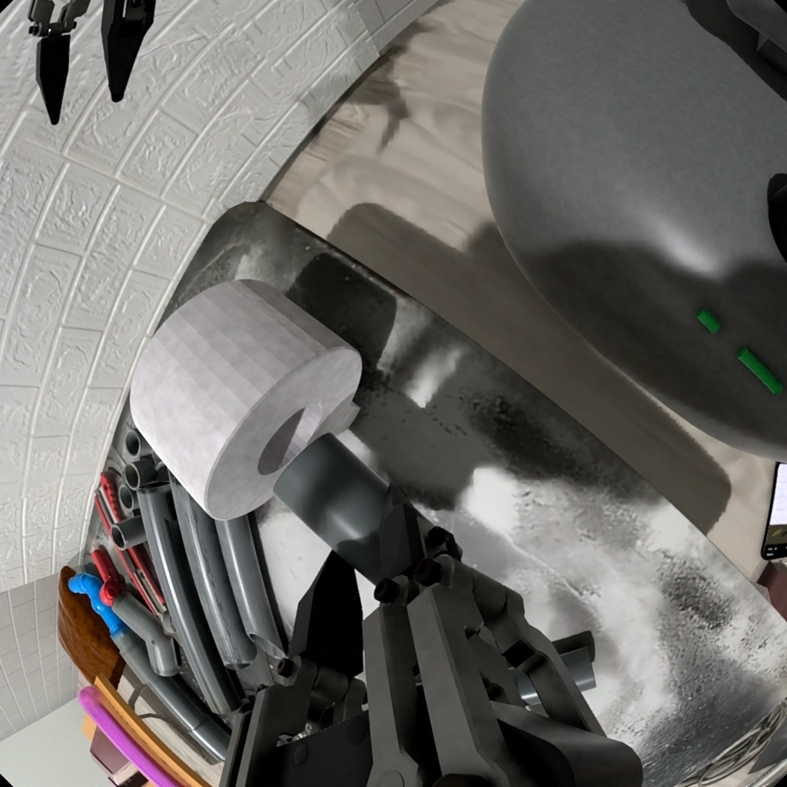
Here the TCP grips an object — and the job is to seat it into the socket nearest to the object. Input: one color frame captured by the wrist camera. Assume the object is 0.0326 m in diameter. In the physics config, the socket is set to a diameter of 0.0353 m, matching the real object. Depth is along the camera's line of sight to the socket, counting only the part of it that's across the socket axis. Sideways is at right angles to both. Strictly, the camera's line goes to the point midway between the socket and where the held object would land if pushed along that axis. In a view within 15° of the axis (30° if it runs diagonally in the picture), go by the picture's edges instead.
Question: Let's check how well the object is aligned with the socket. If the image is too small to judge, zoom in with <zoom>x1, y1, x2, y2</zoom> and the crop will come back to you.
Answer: <zoom>190, 360, 410, 580</zoom>
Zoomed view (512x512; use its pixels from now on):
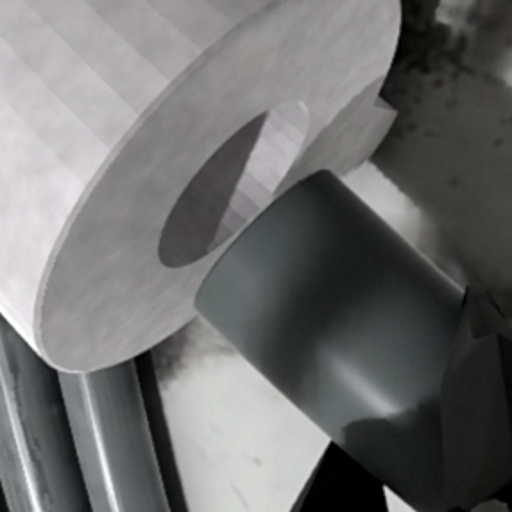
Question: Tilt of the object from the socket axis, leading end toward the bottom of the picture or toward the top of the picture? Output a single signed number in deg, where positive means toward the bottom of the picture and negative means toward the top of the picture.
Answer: -2
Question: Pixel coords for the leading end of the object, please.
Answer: (261, 239)
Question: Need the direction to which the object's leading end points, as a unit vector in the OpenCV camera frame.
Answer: [-0.75, -0.65, 0.13]
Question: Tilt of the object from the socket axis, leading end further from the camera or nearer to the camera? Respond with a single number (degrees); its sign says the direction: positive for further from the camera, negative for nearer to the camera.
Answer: -5
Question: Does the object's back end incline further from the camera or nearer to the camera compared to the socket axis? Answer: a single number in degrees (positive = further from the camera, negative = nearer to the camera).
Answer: +5
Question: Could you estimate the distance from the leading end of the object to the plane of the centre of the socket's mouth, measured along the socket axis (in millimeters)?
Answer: 7.9 mm
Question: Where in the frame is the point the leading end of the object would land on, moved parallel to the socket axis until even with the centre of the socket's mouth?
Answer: (228, 209)
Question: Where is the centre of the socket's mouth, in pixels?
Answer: (236, 186)
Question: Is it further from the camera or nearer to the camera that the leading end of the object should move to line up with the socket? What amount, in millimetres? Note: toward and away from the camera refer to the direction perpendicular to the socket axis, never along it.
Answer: nearer, 4.7 mm
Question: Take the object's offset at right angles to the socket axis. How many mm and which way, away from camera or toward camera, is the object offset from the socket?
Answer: 4.7 mm away from the camera.
